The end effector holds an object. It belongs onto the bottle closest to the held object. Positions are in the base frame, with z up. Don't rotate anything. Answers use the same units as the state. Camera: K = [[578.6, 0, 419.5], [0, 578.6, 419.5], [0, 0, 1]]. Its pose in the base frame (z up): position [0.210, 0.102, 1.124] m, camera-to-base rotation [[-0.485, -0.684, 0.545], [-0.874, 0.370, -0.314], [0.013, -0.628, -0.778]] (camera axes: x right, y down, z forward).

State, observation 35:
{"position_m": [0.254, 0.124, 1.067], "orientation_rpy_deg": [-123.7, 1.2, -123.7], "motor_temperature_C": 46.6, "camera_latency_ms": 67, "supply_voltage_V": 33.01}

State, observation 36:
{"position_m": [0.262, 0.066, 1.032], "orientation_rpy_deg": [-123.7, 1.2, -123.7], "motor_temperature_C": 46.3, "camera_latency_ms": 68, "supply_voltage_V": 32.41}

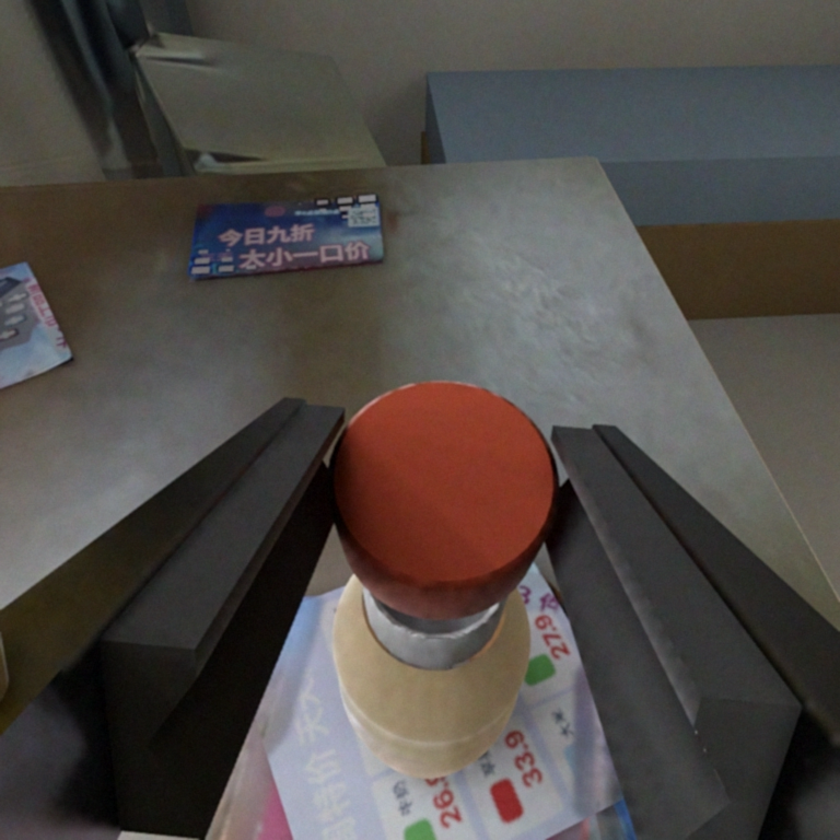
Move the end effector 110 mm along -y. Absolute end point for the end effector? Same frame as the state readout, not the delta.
[0.262, -0.044, 1.032]
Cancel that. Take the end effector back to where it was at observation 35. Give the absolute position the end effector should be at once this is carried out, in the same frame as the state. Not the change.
[0.254, 0.124, 1.067]
